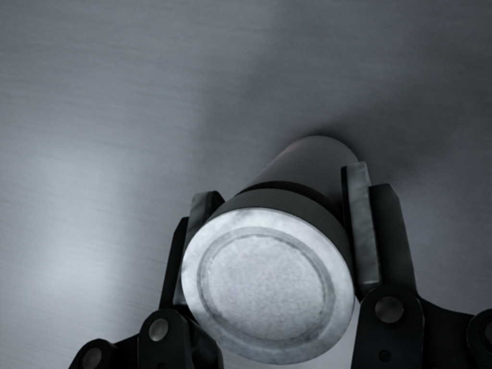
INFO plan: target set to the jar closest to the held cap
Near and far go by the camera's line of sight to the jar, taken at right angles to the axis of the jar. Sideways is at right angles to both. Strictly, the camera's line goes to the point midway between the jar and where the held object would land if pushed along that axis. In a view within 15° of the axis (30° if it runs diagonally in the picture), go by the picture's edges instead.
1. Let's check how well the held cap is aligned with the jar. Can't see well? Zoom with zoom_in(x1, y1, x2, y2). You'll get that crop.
zoom_in(160, 69, 460, 369)
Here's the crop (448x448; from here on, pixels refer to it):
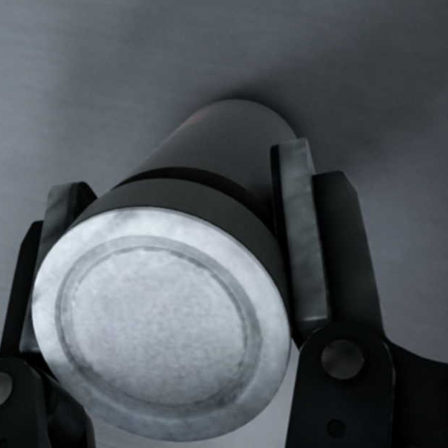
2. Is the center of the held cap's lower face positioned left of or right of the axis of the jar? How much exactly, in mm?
0.4 mm left
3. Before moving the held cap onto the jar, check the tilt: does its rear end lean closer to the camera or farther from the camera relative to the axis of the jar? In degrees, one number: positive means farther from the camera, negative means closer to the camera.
4
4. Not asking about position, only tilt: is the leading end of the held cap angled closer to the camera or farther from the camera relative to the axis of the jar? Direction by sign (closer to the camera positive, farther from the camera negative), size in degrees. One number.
4
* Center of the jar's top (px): (182, 274)
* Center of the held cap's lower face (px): (171, 291)
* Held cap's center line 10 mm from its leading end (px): (158, 322)
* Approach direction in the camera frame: [0.27, -0.24, 0.93]
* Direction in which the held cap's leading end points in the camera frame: [0.27, -0.32, 0.91]
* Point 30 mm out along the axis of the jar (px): (141, 359)
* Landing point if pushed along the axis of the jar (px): (180, 272)
